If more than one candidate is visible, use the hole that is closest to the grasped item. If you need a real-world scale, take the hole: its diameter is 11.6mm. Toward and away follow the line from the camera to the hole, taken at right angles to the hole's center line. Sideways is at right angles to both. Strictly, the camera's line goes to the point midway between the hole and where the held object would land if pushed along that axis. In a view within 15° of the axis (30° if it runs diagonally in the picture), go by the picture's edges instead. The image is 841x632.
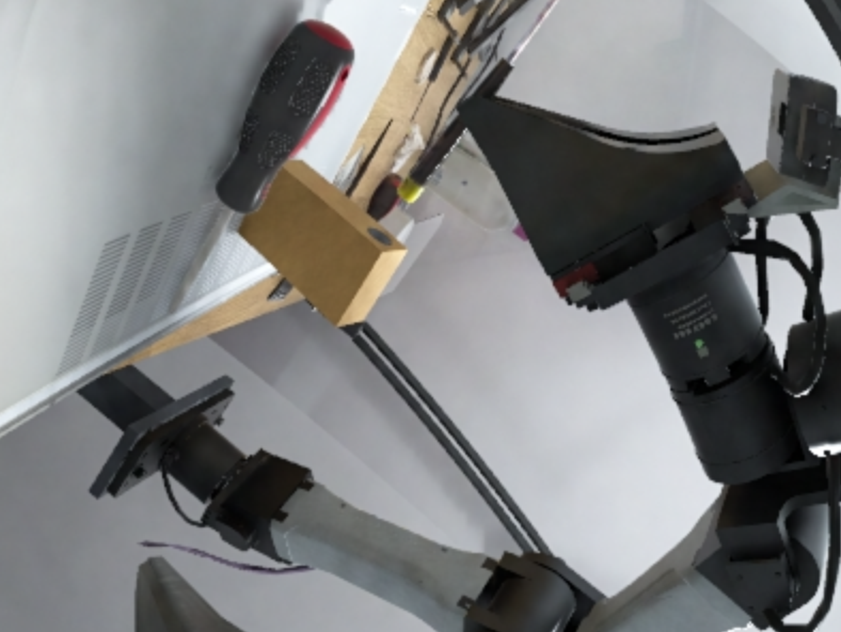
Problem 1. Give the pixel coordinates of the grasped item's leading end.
[404, 196]

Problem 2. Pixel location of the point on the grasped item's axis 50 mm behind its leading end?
[464, 120]

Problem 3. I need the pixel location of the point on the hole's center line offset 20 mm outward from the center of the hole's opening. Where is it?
[399, 203]

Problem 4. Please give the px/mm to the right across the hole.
2.0

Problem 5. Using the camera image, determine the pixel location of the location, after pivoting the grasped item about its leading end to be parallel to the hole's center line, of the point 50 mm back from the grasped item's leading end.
[453, 110]

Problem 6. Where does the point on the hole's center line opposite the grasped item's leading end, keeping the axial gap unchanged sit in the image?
[402, 197]

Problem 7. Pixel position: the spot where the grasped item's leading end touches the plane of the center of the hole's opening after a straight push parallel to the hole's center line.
[381, 234]

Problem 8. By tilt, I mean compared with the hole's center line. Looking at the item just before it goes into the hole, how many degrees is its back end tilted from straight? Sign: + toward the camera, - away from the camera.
+4.8°

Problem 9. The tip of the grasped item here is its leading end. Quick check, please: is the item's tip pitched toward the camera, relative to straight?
No

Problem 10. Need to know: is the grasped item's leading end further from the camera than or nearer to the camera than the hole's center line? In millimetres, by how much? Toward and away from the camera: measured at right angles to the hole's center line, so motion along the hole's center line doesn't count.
Hard to tell from this view: somewhere between 3 mm nearer and 11 mm further. A closer look or another angle would help.

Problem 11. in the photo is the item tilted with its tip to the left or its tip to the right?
left

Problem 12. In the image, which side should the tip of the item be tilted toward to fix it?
Right
